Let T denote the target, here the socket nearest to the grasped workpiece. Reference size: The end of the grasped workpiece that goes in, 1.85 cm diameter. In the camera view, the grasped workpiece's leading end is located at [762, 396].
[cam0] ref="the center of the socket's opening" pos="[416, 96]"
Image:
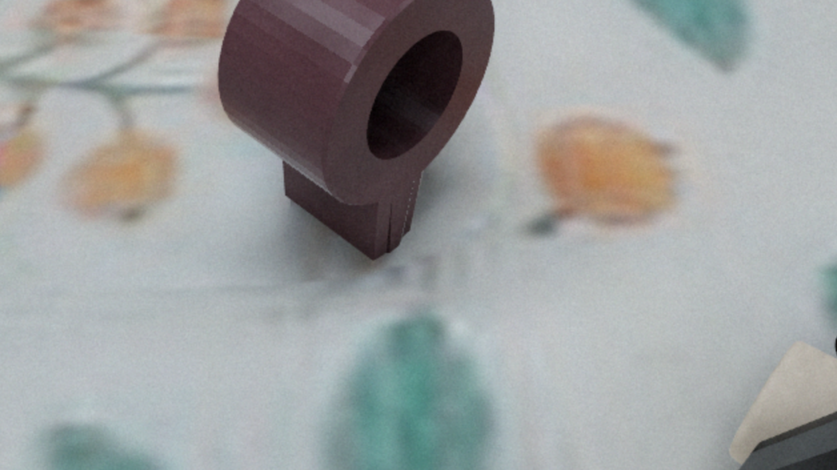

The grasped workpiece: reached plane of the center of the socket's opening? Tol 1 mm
No
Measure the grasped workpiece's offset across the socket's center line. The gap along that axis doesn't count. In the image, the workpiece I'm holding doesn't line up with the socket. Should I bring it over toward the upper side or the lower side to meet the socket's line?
upper
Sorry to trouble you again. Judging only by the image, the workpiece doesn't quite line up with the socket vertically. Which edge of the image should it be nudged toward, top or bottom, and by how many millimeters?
Top, 8.2 mm
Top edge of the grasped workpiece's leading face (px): [797, 338]
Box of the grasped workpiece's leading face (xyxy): [726, 338, 797, 454]
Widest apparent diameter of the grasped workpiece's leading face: 136 px
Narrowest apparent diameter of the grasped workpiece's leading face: 10 px
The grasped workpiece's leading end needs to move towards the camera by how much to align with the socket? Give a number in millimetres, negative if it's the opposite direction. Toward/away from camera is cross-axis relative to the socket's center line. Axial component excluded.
10.9
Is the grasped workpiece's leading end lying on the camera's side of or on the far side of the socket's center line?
Far side
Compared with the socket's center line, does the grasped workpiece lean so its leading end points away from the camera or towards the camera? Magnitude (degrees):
Away, 2.4 degrees
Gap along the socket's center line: 54.6 mm
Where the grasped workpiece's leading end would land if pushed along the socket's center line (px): [413, 164]
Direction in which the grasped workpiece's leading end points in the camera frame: [-0.75, -0.45, 0.49]
